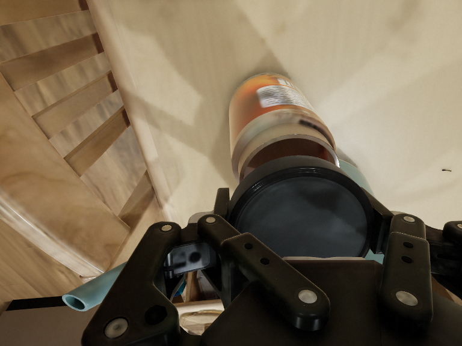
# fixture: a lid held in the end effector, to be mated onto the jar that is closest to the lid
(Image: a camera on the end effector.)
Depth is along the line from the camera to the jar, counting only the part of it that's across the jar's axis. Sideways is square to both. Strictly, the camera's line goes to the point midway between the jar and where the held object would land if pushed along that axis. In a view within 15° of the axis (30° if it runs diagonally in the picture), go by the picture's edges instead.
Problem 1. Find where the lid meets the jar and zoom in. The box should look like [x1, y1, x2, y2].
[160, 70, 420, 330]
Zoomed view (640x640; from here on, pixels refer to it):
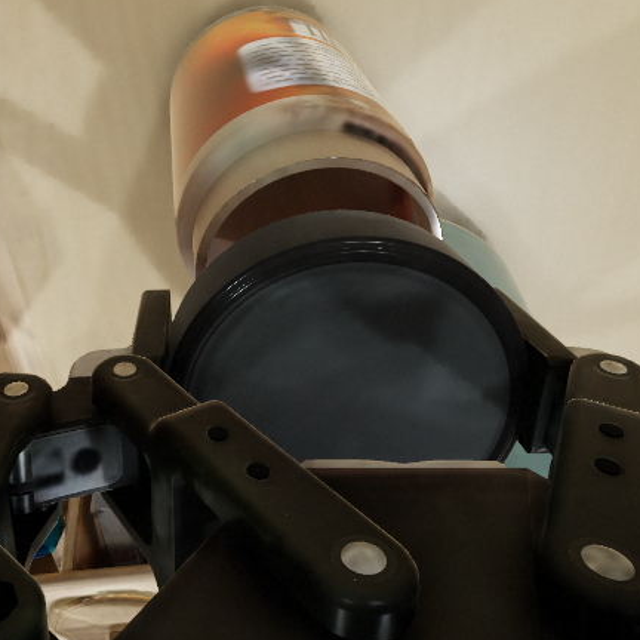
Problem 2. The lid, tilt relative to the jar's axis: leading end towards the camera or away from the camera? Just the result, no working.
away
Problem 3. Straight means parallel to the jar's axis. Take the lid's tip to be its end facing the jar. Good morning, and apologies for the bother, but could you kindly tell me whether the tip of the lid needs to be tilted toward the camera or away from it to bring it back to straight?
Toward
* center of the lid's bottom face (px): (328, 366)
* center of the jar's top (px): (318, 268)
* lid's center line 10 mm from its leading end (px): (338, 390)
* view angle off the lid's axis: 32°
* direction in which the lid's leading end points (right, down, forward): [0.01, -0.35, 0.94]
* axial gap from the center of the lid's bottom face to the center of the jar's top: 34.5 mm
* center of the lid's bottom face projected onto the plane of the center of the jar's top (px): (300, 274)
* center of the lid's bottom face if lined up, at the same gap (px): (349, 359)
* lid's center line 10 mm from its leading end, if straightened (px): (338, 399)
